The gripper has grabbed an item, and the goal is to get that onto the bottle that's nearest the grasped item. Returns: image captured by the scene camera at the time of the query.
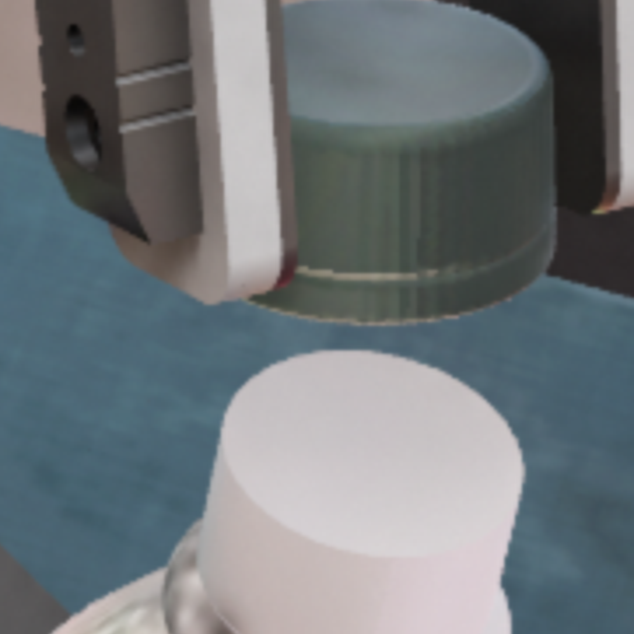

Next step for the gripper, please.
Swing the item's top 10 degrees right and 14 degrees toward the camera, pivoting on its lower end. Move the item 4 mm right and 2 mm away from the camera. Then slide it straight on.
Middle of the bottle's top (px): [373, 451]
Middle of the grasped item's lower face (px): [369, 247]
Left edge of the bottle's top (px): [222, 419]
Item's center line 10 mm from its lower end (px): [371, 141]
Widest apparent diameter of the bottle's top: 303 px
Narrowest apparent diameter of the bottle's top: 198 px
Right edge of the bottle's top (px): [523, 482]
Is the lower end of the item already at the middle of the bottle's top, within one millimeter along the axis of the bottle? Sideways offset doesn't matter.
No
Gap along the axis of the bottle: 24 mm
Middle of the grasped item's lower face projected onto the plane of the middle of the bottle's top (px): [325, 458]
